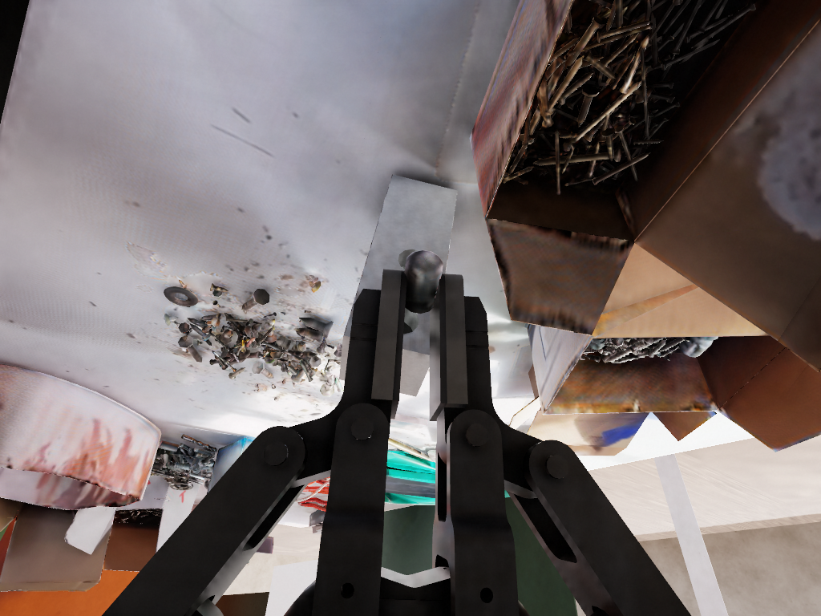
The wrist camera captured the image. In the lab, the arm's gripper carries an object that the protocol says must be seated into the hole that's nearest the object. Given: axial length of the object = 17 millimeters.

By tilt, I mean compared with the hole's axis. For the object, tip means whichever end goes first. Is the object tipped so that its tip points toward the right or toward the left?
Its tip points toward the right.
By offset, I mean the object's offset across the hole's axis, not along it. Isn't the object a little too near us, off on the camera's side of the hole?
Yes
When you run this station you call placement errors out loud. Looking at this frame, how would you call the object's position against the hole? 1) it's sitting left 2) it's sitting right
2
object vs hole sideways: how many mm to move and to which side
3.4 mm, left
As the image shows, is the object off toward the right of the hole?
Yes
